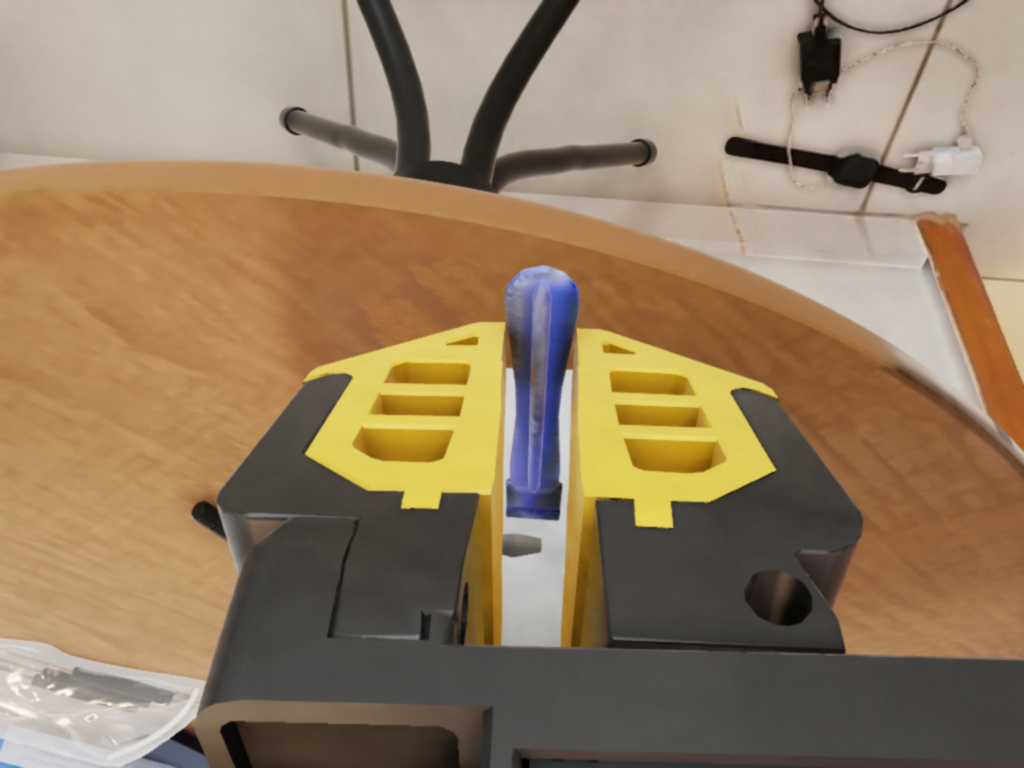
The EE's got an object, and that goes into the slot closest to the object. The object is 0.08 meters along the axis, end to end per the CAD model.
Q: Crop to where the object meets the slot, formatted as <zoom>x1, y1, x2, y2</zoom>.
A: <zoom>390, 330, 690, 630</zoom>
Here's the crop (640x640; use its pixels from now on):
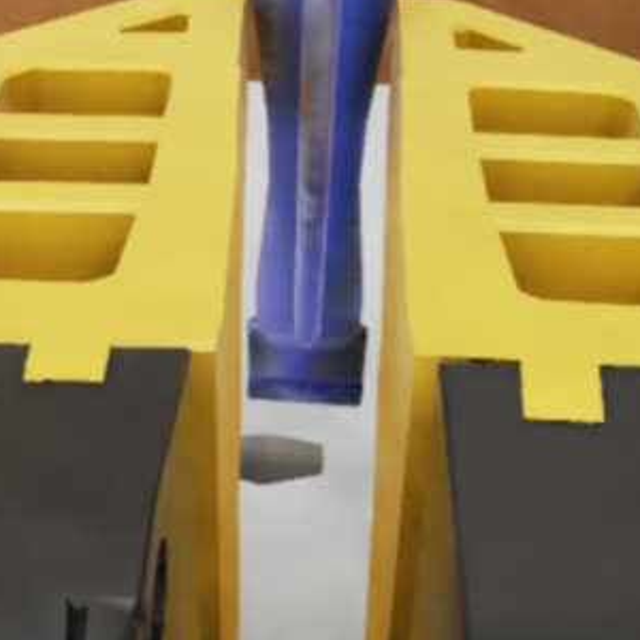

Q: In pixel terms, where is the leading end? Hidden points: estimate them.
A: (304, 390)

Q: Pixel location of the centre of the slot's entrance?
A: (264, 459)

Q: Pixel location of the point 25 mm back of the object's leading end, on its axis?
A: (310, 273)

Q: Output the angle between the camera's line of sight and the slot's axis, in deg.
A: 31°

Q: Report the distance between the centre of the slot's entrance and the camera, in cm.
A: 21.8 cm

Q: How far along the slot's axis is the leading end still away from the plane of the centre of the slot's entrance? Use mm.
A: 17.6 mm

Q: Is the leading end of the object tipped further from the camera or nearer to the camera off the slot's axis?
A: further

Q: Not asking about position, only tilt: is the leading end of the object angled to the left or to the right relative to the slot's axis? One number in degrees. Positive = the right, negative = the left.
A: -1

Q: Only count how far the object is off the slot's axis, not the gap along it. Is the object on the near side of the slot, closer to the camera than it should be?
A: Yes

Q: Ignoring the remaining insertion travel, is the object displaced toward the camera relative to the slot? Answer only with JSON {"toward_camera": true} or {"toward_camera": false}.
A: {"toward_camera": true}

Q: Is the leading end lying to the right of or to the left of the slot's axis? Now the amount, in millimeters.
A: right, 4.2 mm
